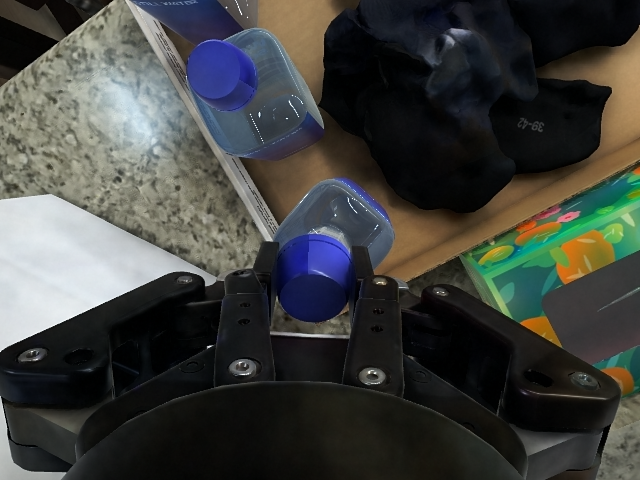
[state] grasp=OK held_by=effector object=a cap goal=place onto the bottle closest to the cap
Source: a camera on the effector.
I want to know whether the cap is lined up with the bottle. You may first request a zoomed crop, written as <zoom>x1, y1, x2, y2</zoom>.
<zoom>270, 190, 410, 330</zoom>
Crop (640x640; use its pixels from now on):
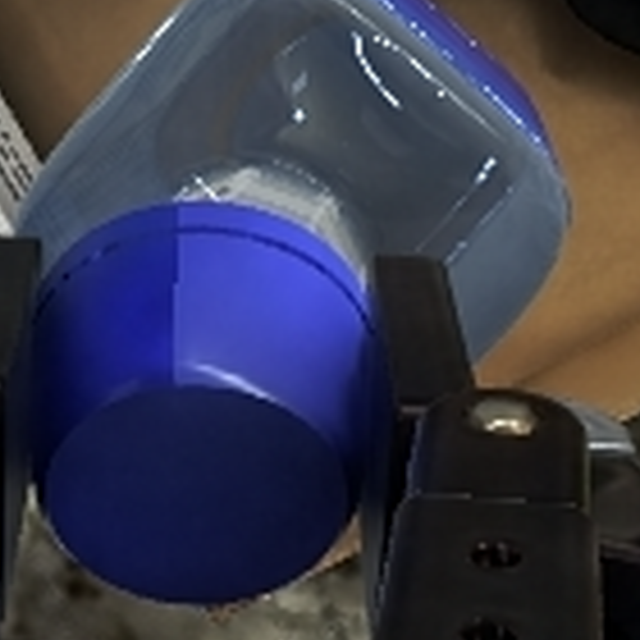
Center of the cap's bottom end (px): [202, 335]
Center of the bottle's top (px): [234, 310]
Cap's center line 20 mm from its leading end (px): [196, 487]
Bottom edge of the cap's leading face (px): [205, 463]
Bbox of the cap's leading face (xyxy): [30, 194, 375, 463]
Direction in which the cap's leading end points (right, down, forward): [0.02, -0.59, 0.81]
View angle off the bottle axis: 14 degrees
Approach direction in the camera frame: [0.14, -0.15, 0.98]
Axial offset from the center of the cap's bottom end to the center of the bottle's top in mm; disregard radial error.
Unclear when looking along the axis: probably 11 to 33 mm. A look from the side would settle it.
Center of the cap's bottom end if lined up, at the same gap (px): [195, 364]
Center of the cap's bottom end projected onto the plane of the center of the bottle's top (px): [241, 284]
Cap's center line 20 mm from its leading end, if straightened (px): [165, 385]
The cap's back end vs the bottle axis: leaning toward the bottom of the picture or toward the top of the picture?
Down
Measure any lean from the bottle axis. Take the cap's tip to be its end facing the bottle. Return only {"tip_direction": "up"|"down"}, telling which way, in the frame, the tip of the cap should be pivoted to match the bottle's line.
{"tip_direction": "down"}
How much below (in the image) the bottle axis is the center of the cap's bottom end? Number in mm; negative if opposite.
-2.7
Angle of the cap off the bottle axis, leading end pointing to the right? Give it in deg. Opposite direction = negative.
-6
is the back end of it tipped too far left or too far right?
right
